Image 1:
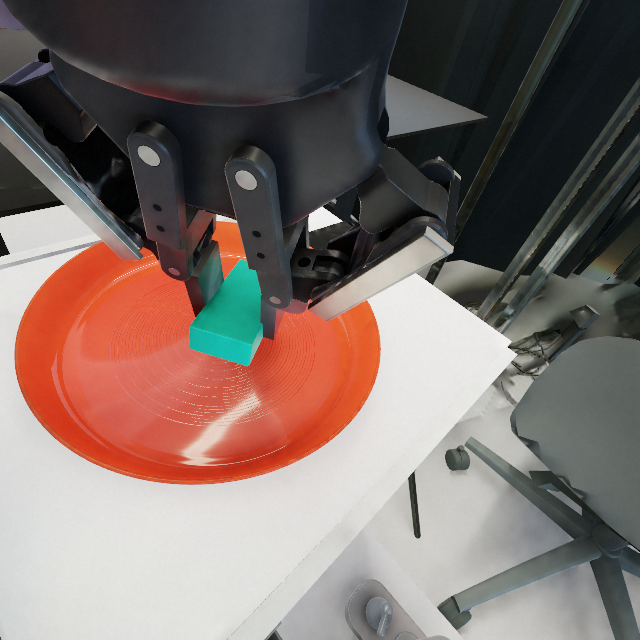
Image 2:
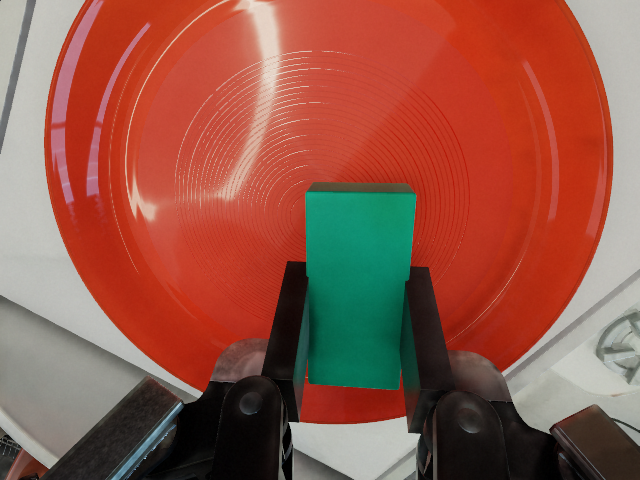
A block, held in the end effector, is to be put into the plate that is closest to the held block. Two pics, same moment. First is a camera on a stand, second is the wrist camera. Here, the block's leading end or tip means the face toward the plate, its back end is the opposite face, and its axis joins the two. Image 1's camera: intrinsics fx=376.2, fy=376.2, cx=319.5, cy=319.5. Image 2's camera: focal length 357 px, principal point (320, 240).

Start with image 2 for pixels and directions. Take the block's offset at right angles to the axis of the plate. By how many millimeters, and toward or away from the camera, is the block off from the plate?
7 mm away from the camera.

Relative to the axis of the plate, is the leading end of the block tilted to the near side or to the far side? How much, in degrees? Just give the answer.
far side, 4.6°

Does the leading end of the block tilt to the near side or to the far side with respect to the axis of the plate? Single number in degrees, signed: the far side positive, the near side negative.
4.6

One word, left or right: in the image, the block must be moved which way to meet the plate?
left

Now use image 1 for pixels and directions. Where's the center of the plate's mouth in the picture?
(219, 315)

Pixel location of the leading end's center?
(242, 318)

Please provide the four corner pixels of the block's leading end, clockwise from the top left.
(238, 279), (284, 293), (248, 367), (188, 349)

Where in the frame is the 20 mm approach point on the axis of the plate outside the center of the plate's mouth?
(220, 288)

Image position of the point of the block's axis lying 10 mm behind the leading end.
(244, 303)

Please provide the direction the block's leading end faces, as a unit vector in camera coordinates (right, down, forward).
[-0.21, 0.75, 0.63]

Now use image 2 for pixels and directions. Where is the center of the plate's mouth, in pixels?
(310, 235)

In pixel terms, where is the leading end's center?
(356, 277)

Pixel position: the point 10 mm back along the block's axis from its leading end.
(356, 292)

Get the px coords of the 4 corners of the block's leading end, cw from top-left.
(311, 181), (409, 182), (394, 360), (313, 355)

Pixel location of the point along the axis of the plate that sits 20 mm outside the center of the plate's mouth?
(302, 262)

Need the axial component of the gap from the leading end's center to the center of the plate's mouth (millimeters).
13 mm

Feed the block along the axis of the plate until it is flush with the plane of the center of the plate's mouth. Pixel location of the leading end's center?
(356, 259)

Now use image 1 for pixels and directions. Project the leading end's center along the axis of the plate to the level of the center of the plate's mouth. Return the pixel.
(241, 334)

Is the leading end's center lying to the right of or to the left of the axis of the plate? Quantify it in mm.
right, 12 mm

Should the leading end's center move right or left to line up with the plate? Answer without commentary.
left

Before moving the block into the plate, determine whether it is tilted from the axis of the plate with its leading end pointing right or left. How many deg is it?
left, 0.8°

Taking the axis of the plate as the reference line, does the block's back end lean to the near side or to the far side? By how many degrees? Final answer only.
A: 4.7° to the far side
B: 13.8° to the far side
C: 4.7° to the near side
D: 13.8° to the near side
A
